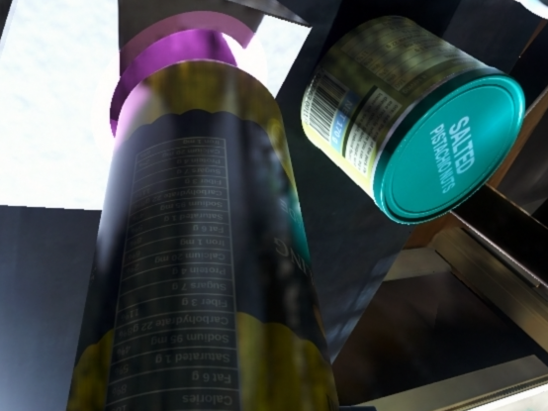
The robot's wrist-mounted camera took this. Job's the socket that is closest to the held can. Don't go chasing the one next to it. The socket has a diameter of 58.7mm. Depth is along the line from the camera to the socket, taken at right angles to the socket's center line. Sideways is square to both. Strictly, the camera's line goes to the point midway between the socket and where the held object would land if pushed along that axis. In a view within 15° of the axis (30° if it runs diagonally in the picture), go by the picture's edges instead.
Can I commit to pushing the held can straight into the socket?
No. Tilt the held can's tail end 21° to the right and 15° further from the camera, pivoting on its leading end. Shift the held can 0.5 mm to the left. Then push it straight in.
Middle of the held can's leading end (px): [199, 118]
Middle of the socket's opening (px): [184, 101]
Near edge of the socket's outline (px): [141, 52]
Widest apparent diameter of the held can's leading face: 140 px
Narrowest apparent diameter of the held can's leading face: 115 px
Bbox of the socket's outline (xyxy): [110, 28, 252, 165]
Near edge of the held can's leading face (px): [163, 65]
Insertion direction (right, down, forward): [-0.42, -0.54, 0.73]
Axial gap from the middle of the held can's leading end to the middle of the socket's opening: 12.1 mm
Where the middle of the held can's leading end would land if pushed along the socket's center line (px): [185, 101]
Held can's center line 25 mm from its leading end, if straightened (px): [233, 157]
